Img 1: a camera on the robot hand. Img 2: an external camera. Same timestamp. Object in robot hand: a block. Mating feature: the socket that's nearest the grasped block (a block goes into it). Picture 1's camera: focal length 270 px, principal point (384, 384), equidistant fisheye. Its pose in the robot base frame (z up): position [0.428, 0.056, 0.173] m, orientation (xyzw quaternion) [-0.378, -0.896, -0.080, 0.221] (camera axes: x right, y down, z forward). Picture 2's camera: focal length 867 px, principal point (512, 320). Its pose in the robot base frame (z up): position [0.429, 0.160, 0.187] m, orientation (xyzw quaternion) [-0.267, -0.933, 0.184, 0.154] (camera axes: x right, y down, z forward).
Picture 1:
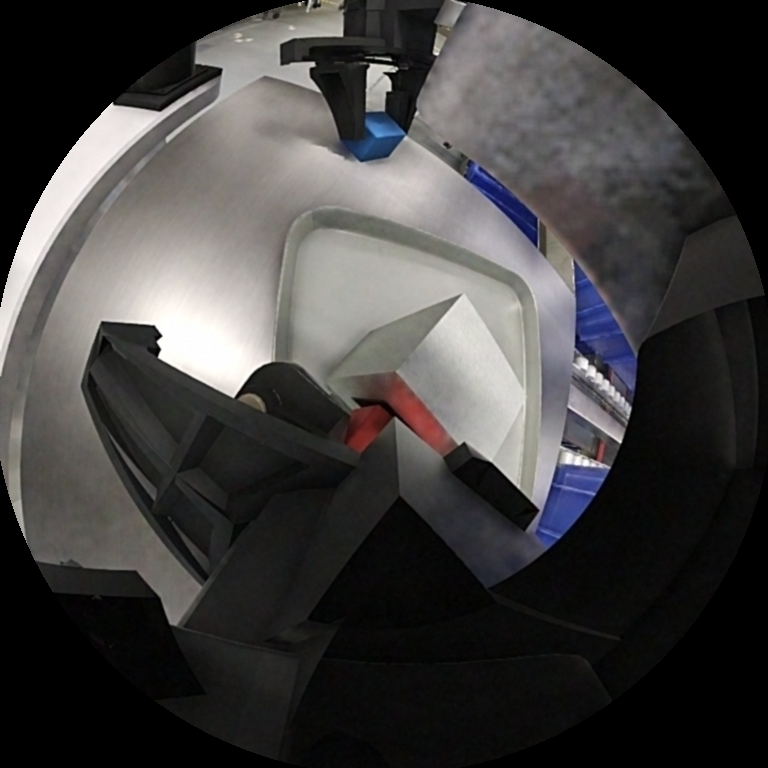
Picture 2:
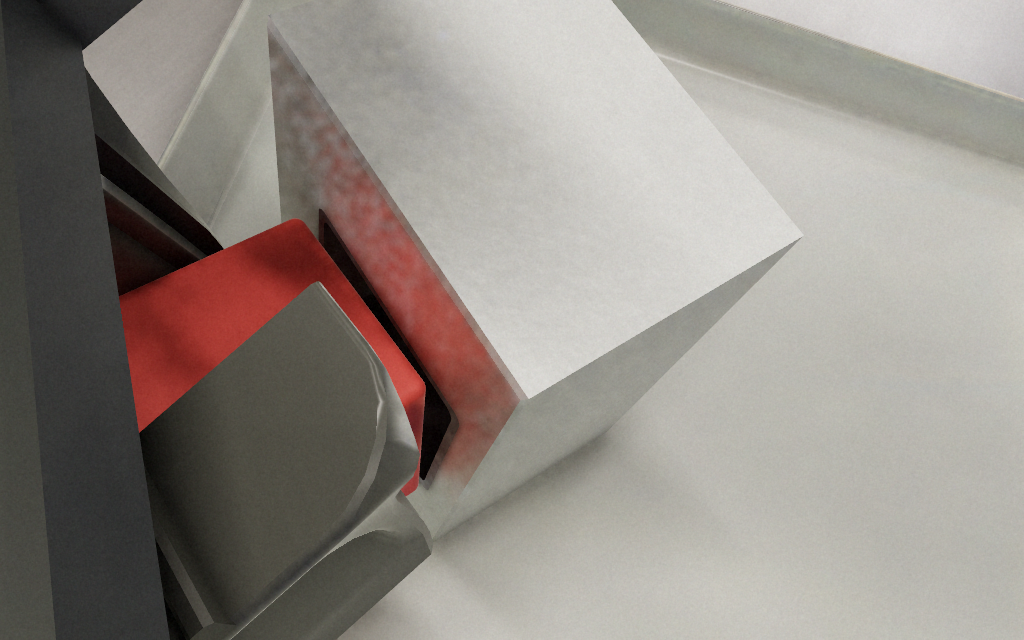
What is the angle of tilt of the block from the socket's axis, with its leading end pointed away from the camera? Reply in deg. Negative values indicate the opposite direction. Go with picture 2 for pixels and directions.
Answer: +1
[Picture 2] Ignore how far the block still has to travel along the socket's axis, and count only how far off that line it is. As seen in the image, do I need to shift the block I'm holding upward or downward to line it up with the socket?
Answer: downward
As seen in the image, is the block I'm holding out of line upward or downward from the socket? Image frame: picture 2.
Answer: upward
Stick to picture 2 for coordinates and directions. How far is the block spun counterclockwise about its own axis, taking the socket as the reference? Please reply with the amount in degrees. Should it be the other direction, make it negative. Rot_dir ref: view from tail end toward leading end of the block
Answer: +9
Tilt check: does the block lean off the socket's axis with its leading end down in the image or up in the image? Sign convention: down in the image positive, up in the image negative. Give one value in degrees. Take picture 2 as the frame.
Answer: -1
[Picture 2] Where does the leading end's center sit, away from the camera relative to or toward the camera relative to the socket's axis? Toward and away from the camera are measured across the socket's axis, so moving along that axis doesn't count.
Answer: Toward
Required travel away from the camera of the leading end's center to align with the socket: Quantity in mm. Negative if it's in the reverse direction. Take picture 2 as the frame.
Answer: +4
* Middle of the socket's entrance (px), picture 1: (391, 425)
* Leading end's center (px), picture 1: (391, 429)
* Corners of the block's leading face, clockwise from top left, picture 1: (354, 407), (378, 403), (435, 454), (400, 448)
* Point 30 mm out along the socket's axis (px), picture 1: (353, 470)
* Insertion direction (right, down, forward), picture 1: [0.62, -0.71, 0.33]
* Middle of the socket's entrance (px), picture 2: (378, 362)
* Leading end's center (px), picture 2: (364, 358)
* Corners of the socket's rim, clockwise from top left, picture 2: (324, 218), (452, 416), (423, 482), (322, 321)
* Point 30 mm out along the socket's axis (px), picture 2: (208, 451)
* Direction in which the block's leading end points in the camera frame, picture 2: [0.80, -0.45, 0.40]
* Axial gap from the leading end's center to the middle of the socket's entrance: 3 mm
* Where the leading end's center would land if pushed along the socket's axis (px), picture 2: (378, 351)
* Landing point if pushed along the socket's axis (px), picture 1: (394, 425)
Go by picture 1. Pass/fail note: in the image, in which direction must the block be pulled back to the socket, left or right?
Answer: Left
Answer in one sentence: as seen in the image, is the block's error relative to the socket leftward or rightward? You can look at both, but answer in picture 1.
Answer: Its error is rightward.
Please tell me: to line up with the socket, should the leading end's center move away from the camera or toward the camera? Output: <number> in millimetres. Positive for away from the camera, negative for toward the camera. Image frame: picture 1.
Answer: +4
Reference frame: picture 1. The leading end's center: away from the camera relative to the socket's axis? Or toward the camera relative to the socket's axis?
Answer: Toward
